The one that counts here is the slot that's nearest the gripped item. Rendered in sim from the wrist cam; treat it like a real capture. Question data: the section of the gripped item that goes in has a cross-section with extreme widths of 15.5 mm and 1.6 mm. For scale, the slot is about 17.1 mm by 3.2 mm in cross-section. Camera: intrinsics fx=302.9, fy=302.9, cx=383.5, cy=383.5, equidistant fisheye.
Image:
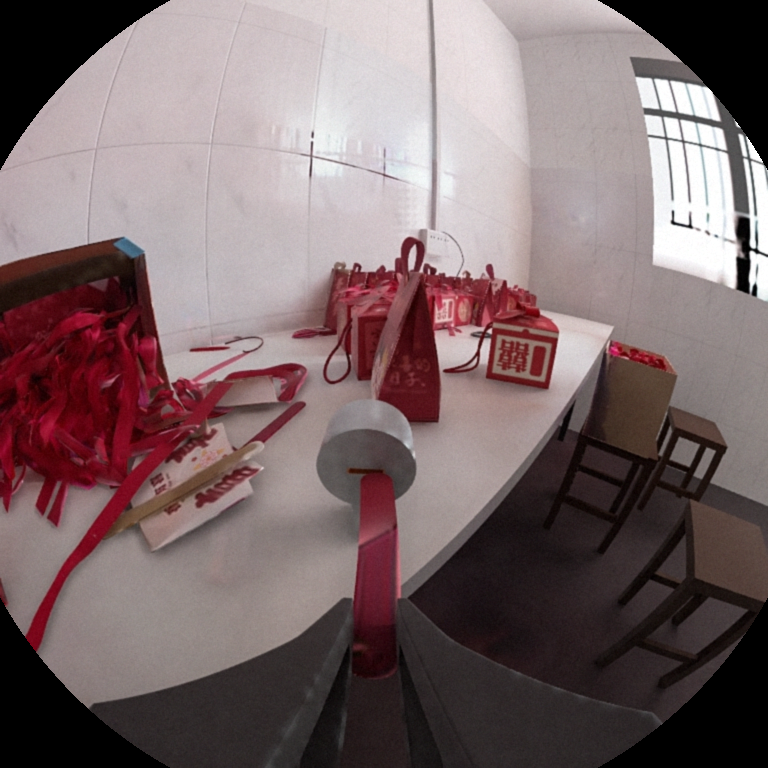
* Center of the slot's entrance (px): [365, 471]
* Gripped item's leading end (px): [377, 474]
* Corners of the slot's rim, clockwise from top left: [348, 468], [383, 469], [383, 474], [348, 473]
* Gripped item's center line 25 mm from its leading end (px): [376, 510]
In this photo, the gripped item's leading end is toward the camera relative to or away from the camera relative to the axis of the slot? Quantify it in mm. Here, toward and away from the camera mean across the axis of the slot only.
1 mm toward
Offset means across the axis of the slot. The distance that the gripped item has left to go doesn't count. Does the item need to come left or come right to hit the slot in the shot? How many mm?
Left, 6 mm
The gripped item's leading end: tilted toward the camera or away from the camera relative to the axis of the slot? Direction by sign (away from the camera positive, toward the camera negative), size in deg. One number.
-1
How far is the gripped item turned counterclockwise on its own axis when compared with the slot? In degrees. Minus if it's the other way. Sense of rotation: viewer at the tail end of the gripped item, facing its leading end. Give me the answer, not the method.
0
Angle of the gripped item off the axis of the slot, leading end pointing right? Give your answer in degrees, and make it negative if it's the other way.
0
